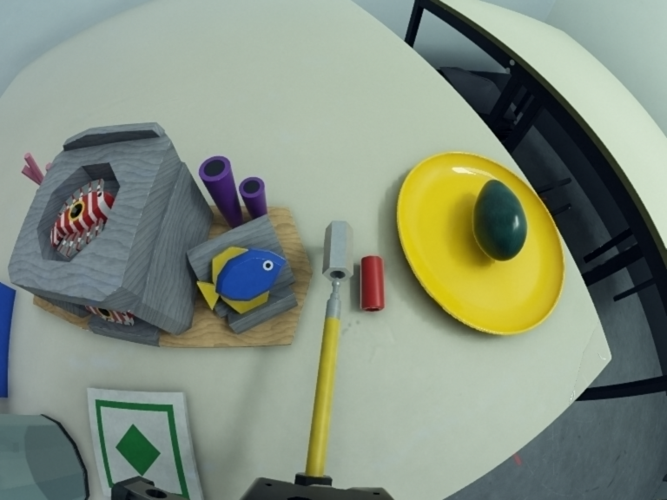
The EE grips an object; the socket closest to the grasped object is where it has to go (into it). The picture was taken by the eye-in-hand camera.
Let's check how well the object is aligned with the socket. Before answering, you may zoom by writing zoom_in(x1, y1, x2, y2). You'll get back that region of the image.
zoom_in(280, 220, 380, 320)
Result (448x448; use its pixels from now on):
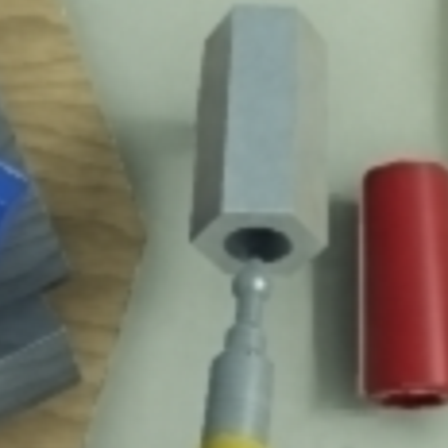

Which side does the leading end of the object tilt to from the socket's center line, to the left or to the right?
right

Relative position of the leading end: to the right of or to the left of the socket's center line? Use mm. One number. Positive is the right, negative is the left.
-0.3

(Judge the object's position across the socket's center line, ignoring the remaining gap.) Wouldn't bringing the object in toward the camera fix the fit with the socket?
No

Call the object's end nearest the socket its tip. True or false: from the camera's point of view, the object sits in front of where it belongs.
True
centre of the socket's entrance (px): (257, 245)
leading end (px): (255, 260)
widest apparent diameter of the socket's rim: 69 px
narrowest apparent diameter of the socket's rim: 37 px
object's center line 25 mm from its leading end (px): (237, 415)
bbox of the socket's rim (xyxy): [223, 226, 292, 263]
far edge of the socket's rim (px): (257, 263)
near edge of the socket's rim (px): (258, 226)
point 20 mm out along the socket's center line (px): (253, 363)
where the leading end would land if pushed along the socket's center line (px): (256, 224)
